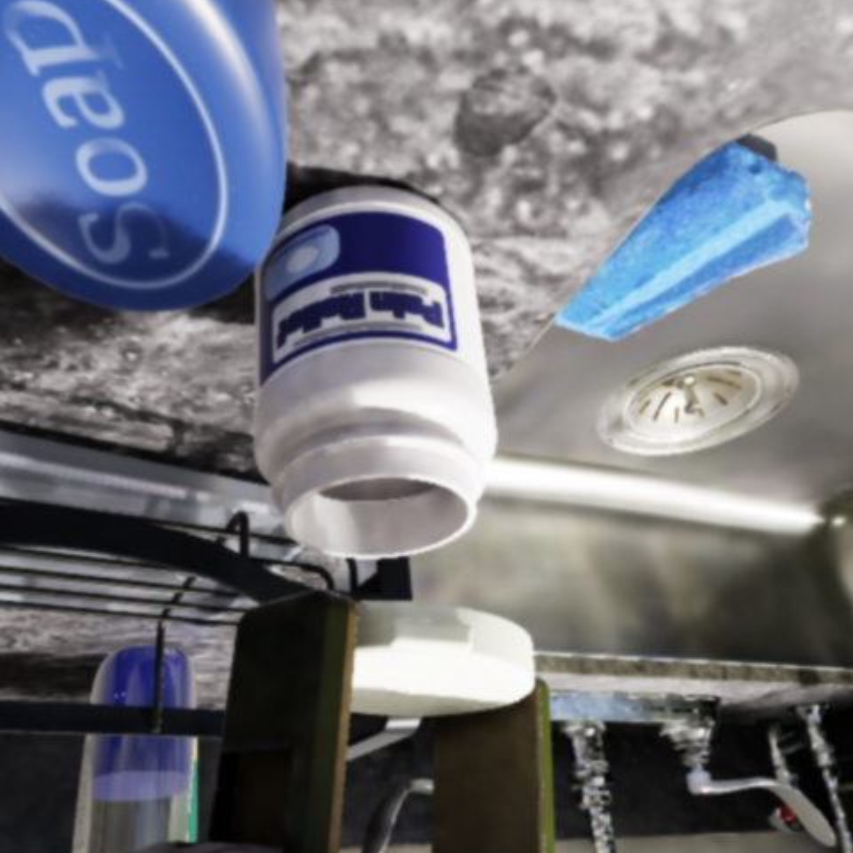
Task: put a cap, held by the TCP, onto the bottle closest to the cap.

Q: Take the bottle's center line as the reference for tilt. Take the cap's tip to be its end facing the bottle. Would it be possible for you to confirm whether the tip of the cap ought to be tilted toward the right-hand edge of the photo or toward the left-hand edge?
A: It ought to be tilted toward the left-hand edge.
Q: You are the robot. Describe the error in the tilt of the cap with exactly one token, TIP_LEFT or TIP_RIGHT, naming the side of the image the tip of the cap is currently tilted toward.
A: TIP_RIGHT
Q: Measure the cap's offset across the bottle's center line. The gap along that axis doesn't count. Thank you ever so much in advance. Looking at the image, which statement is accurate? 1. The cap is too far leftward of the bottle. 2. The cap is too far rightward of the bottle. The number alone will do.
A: 2
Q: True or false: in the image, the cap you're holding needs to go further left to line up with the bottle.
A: True
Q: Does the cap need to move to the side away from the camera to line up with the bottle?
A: Yes
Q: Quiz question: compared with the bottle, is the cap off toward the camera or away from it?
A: Toward it
